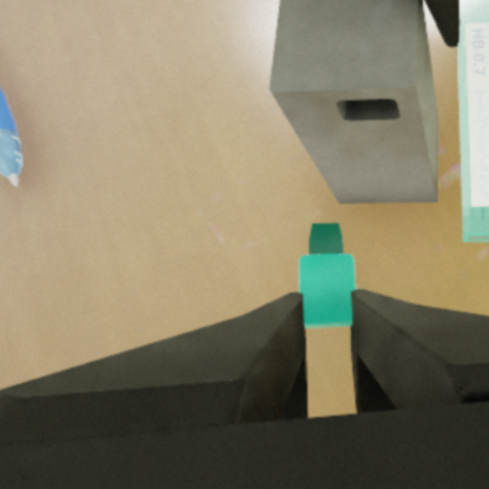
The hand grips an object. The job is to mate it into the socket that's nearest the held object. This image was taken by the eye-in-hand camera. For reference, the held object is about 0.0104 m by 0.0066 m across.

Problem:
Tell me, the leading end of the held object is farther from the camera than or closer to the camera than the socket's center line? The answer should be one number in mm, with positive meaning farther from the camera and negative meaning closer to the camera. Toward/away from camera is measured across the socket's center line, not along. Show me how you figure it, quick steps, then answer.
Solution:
Leading end at [325, 224], socket at [368, 110]
Gap along the axis ≈ 27.3 mm
Pushed straight in, it lands at [334, 101]
Its miss has a component of 6.0 px closer to the camera
Scale that way ≈ 2.26 px/mm
Offset = 6.0 / 2.26 = 2.7 mm
=> -2.7

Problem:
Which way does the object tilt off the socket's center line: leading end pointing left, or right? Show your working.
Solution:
Leading end at [325, 224]
10 mm back along its center line: [326, 275]
If it were straight, that would be at [321, 275]
The difference has a component of 5.2 px right
At about 5.31 px/mm, that's 5.2 / 5.31 = 1.0 mm
Its back end leans asin(1.0 / 10) = 6° that way, so its leading end points left
=> Left

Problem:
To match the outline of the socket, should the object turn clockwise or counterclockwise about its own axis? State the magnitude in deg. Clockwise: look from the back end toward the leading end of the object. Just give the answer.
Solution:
Counterclockwise, 13 degrees
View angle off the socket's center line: 62 degrees
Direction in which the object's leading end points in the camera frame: [-0.07, -0.93, 0.37]
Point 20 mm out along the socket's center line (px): [364, 197]
